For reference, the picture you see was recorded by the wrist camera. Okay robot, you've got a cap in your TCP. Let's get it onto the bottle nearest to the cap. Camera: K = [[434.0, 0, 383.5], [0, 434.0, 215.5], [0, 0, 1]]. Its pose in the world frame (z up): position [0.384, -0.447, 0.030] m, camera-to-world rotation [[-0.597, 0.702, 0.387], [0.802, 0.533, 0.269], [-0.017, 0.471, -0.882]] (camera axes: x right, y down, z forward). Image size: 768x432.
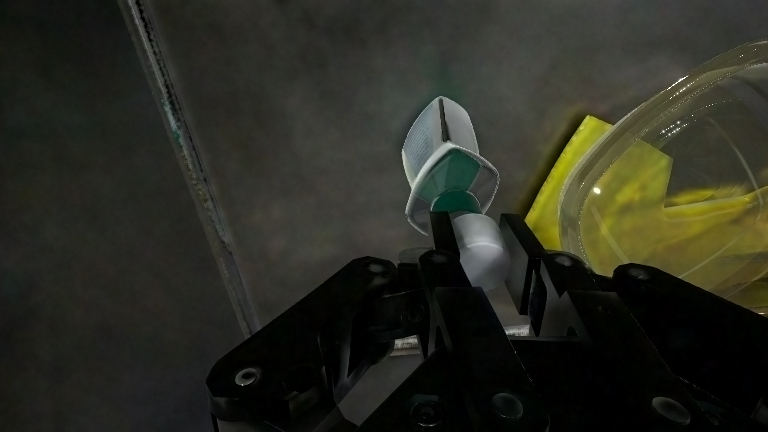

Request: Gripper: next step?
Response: Swing the cap's tail end 5 deg toward the viewer, pivoting on its leading end. Move the cap 2.8 mm to the left and 3.2 mm toward the viewer. Then slide it straight on.
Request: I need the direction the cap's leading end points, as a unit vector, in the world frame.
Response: [-0.06, -0.06, -1.00]
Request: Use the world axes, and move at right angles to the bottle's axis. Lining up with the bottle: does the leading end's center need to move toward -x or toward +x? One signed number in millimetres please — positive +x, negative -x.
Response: 0.5
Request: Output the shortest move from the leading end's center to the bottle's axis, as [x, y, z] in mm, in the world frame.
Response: [0.5, -4.2, 0.0]
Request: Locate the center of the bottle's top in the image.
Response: (461, 232)
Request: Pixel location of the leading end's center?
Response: (470, 238)
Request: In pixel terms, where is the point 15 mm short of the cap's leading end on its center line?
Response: (477, 262)
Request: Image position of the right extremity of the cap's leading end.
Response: (500, 230)
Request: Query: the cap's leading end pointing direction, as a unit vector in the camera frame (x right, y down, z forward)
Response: [0.00, -0.54, 0.84]
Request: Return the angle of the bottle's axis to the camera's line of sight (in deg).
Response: 31 deg
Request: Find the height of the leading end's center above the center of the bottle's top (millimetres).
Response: 1.0 mm
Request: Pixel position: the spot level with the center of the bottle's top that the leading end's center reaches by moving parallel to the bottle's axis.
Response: (470, 236)
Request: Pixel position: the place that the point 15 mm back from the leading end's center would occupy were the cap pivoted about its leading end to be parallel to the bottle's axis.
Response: (477, 260)
